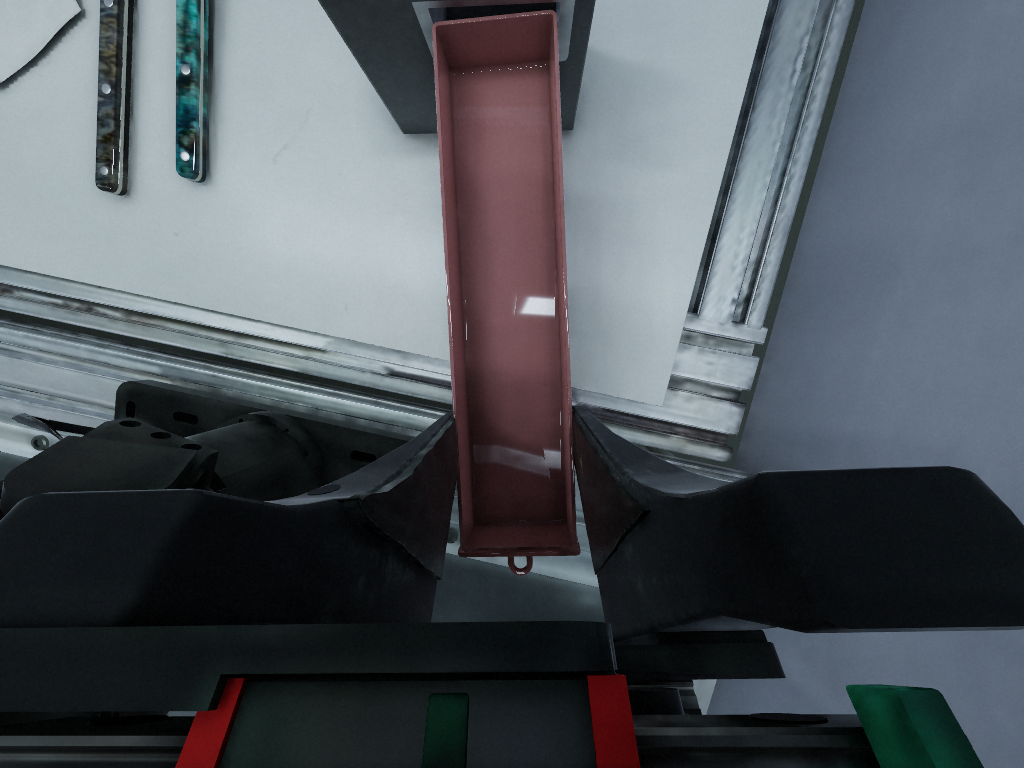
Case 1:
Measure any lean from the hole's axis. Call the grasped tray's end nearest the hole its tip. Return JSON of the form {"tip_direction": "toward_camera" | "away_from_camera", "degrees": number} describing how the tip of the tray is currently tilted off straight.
{"tip_direction": "away_from_camera", "degrees": 4.1}

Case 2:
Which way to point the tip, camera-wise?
Toward the camera.

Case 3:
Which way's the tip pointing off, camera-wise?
Away from the camera.

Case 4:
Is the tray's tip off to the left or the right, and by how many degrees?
The left, 3.3°

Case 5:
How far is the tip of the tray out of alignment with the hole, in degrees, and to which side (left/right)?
3.3 degrees, left
